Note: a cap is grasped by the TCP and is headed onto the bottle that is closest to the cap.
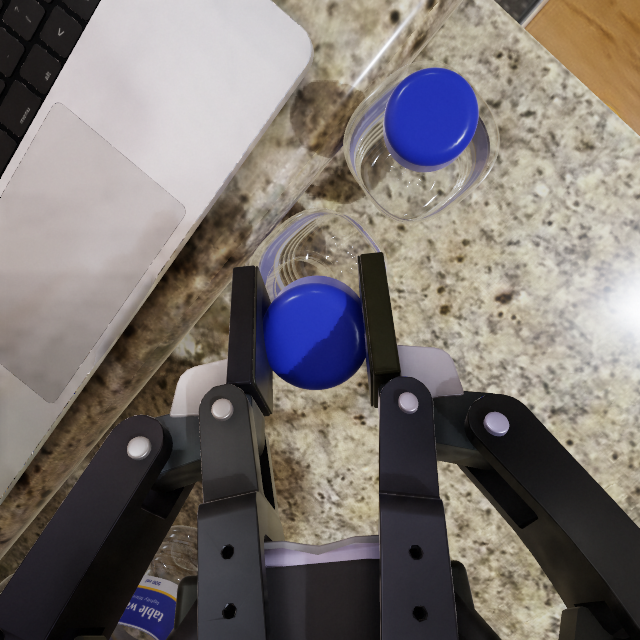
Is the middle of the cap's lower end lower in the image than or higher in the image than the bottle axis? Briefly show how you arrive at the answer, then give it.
Leading end at (317,325), bottle at (297,294)
Gap along the axis ≈ 31.1 mm
Pushed straight on, it lands at (329,308)
Its miss has a component of 13.4 px down in the image
Scale that way ≈ 2.62 px/mm
Offset = 13.4 / 2.62 = 5.1 mm
Answer: lower

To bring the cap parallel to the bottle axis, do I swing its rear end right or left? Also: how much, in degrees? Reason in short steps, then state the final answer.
Leading end at (317,325)
20 mm back along its center line: (313,341)
If it were straight, that would be at (306,340)
The difference has a component of 7.0 px right
At about 3.66 px/mm, that's 7.0 / 3.66 = 1.9 mm
Its rear end leans asin(1.9 / 20) = 5° that way, so its leading end points left
Answer: left, 5°

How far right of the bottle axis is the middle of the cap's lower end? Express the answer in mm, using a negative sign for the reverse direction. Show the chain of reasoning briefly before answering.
Leading end at (317,325), bottle at (297,294)
Gap along the axis ≈ 31.1 mm
Pushed straight on, it lands at (329,308)
Its miss has a component of 32.7 px right
Scale that way ≈ 2.62 px/mm
Offset = 32.7 / 2.62 = 12.5 mm
Answer: 12.5
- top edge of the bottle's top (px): (296,260)
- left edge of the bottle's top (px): (264,293)
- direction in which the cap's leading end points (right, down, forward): [0.05, -0.20, 0.98]
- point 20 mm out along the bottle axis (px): (285,302)
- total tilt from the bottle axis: 6°
